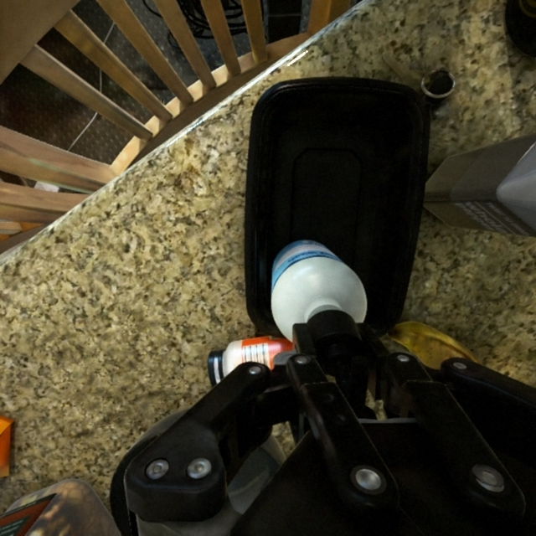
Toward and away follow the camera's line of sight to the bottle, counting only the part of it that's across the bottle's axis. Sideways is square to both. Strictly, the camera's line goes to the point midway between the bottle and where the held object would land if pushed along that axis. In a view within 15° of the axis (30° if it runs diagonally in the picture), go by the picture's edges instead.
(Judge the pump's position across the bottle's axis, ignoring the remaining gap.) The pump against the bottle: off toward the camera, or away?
toward the camera
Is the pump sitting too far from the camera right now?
No
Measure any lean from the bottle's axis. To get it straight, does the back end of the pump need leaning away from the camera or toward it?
Toward the camera
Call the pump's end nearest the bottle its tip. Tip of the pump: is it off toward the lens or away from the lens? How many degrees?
Toward the lens, 16°
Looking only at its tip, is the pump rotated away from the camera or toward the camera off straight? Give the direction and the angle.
Toward the camera, 16°
